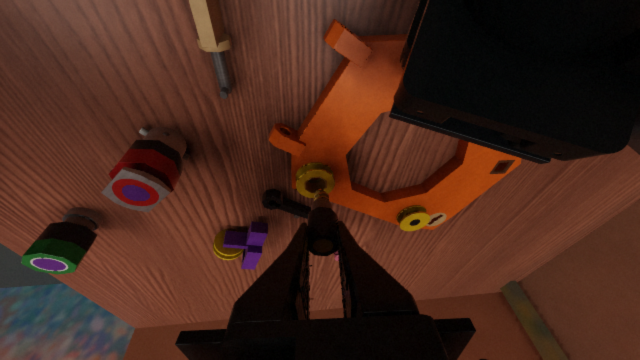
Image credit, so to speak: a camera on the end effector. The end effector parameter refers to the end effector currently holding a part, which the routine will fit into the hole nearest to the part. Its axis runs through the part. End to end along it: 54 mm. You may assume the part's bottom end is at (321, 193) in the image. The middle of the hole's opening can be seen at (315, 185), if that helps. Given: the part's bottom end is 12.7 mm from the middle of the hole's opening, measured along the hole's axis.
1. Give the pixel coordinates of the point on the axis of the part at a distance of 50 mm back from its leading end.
(322, 241)
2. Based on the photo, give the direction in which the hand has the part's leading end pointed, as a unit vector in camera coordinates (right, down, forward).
[-0.02, -0.58, 0.82]
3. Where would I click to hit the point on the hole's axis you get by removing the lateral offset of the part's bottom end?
(317, 196)
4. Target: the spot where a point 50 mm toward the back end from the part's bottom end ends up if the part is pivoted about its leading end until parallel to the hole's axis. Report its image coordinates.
(329, 248)
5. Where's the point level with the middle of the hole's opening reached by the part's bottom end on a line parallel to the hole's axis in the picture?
(319, 183)
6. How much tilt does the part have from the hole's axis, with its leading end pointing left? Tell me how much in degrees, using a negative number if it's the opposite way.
-5
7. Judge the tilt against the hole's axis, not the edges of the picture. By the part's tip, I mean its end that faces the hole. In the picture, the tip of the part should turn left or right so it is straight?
left
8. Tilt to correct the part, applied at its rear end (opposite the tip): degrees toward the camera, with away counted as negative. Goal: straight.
-9°
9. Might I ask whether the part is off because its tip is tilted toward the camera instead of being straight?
No
